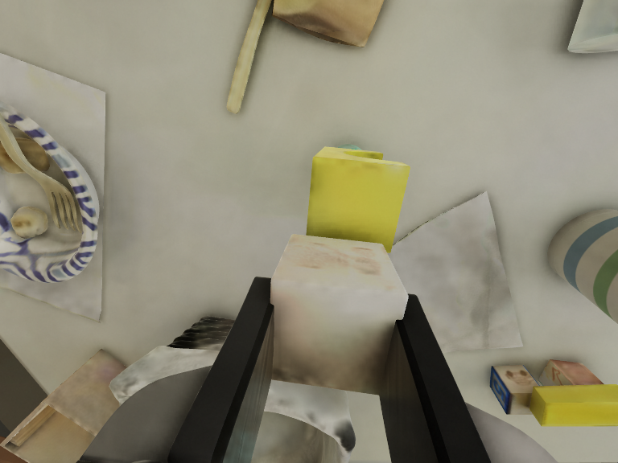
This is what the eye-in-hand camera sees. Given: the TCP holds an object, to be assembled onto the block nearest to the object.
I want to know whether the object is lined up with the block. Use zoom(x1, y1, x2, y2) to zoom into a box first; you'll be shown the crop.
zoom(150, 70, 490, 410)
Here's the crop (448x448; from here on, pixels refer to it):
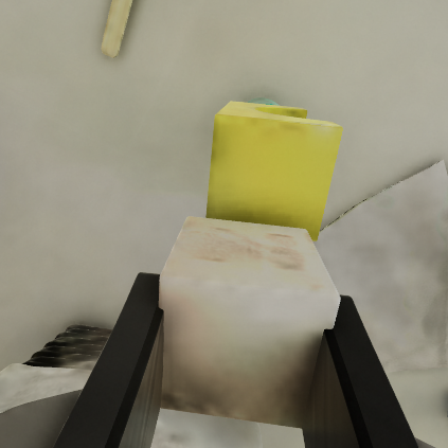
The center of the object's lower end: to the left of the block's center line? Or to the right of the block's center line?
Left
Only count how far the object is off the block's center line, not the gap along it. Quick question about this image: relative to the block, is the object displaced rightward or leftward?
It's displaced leftward.
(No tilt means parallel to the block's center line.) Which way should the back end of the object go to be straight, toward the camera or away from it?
Away from the camera, by 2°.
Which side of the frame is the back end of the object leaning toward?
Right
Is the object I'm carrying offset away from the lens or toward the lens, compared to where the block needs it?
It's offset away from the lens.
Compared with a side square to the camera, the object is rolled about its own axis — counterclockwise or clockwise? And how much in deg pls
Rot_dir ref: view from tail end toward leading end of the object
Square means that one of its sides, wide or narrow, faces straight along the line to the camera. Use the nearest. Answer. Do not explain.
6° clockwise
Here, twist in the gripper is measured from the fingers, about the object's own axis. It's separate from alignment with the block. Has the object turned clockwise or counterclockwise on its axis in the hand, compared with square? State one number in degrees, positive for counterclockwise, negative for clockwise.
-1
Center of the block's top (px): (268, 181)
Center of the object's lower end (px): (239, 274)
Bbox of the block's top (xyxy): [204, 112, 344, 242]
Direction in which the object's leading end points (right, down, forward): [0.09, -0.33, 0.94]
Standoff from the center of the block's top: 0.0077 m
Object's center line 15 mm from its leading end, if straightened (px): (237, 313)
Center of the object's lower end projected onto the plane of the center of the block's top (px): (240, 259)
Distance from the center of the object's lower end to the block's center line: 0.0229 m
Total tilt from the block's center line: 3°
